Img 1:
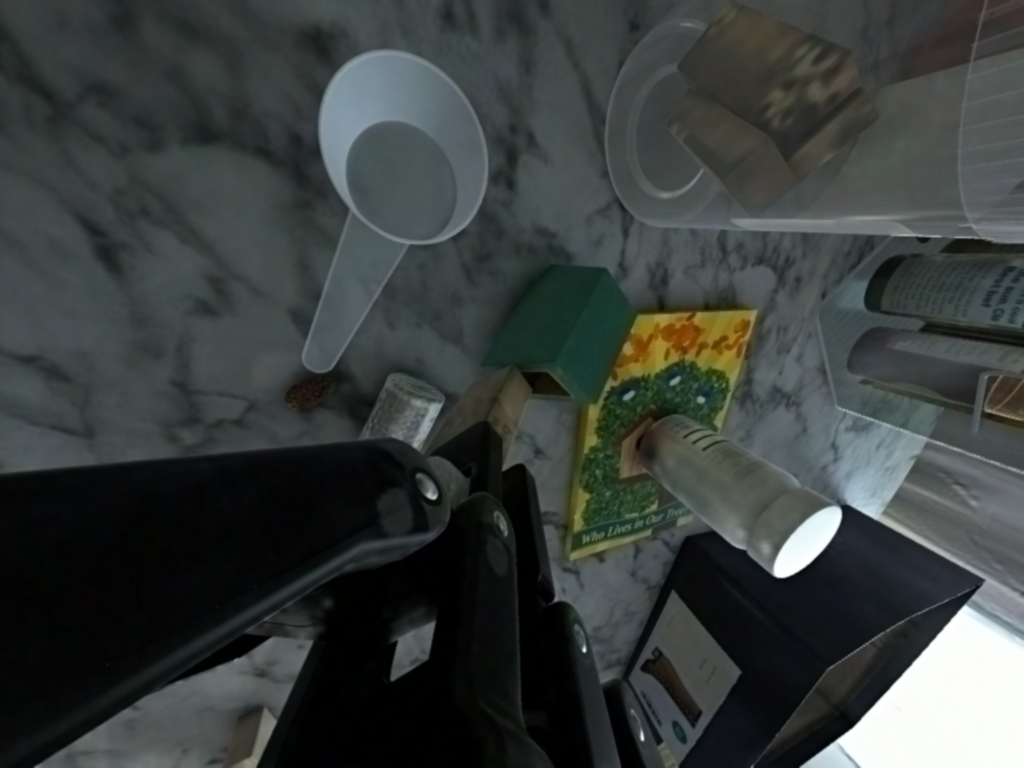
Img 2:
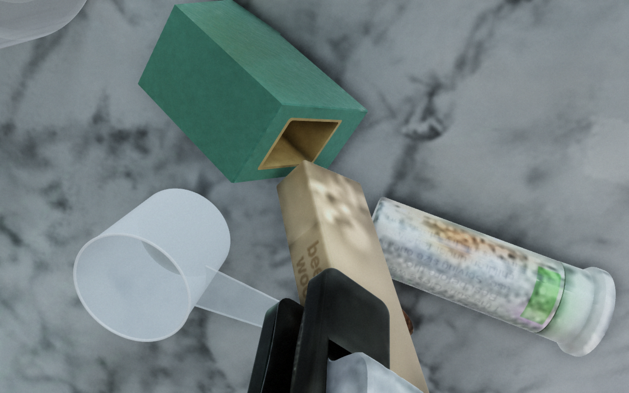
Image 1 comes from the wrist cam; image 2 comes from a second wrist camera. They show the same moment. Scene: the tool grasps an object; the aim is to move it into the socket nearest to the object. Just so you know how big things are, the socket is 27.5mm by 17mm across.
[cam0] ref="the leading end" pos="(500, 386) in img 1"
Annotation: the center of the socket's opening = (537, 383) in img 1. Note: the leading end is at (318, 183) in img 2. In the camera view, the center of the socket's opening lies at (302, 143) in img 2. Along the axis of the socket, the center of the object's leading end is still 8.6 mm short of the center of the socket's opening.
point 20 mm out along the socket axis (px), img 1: (514, 424)
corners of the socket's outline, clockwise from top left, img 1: (505, 372), (547, 371), (572, 396), (528, 393)
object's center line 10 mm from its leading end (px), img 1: (492, 401)
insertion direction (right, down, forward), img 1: [0.47, -0.82, 0.33]
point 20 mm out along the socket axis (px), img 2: (347, 186)
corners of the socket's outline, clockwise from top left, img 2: (291, 120), (339, 122), (311, 162), (261, 167)
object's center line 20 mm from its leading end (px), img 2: (332, 235)
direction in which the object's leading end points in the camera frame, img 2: [-0.20, -0.78, 0.59]
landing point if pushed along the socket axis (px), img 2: (301, 166)
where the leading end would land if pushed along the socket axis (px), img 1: (509, 370)
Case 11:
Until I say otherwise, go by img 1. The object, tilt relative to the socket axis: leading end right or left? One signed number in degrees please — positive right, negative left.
-3.7
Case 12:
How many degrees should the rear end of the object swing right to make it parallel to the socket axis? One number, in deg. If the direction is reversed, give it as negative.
-3.7
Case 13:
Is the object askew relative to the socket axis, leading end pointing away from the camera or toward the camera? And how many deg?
away, 31.8 degrees
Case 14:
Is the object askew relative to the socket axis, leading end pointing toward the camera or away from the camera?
away
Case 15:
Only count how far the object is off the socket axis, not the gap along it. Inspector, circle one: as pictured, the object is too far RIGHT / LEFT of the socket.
Left
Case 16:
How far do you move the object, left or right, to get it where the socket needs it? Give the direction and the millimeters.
13.0 mm right
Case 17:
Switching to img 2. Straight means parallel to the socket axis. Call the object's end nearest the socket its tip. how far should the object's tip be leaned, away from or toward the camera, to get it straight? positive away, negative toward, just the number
-22.2°
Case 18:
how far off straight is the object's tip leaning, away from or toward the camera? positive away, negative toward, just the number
+22.2°
